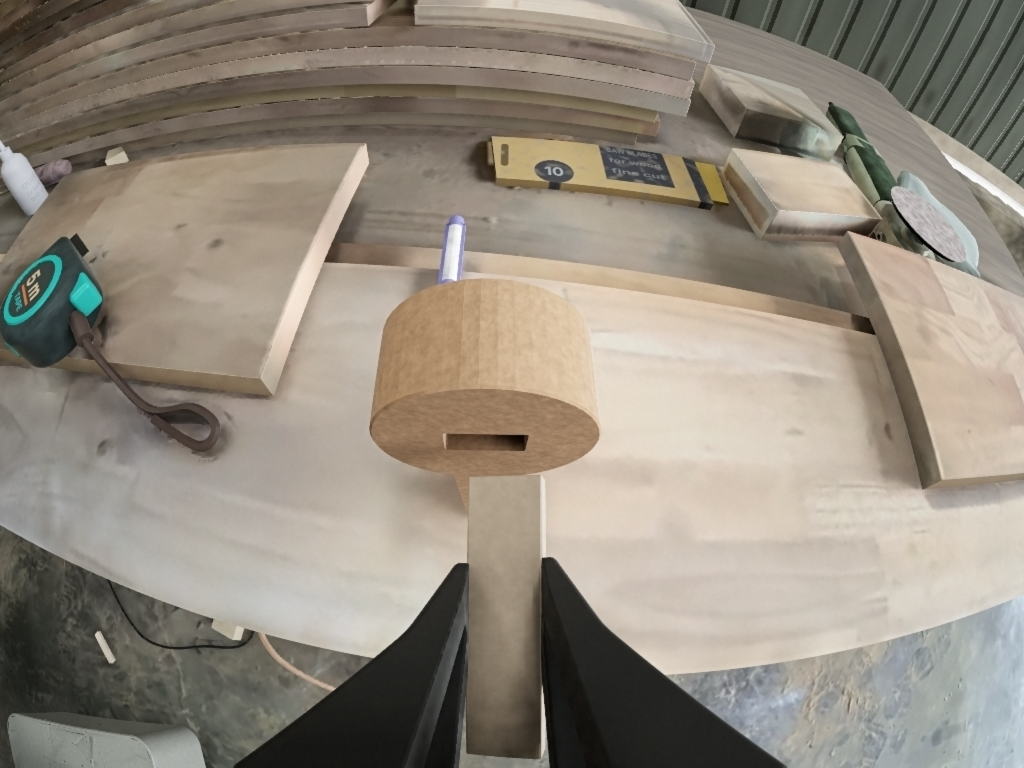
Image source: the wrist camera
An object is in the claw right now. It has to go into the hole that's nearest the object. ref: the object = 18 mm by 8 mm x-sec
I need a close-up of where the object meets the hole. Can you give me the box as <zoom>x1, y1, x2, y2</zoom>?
<zoom>240, 350, 630, 740</zoom>
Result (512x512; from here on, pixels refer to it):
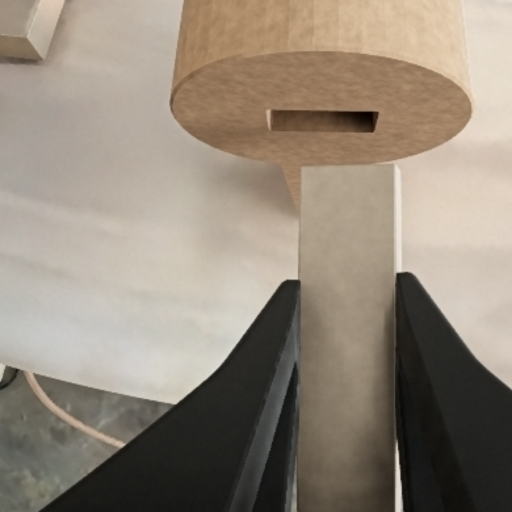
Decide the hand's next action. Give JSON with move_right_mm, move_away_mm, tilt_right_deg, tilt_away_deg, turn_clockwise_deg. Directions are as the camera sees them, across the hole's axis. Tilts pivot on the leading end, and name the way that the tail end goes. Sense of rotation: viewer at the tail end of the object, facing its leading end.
{"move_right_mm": -5.5, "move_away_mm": -1.9, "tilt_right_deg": 1, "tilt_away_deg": -7, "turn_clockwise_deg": 14}
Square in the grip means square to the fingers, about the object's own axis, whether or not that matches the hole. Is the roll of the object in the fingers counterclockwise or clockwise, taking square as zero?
Counterclockwise
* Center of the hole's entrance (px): (322, 121)
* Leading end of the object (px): (351, 168)
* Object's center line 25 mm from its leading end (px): (350, 300)
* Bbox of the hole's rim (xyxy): [265, 109, 379, 132]
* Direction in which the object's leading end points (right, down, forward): [0.00, -0.93, 0.37]
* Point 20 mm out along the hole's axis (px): (321, 224)
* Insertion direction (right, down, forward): [-0.01, -0.88, 0.48]
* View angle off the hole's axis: 68.1°
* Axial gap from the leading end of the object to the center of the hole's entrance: 8.8 mm
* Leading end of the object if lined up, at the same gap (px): (321, 165)
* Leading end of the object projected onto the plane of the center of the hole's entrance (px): (350, 125)
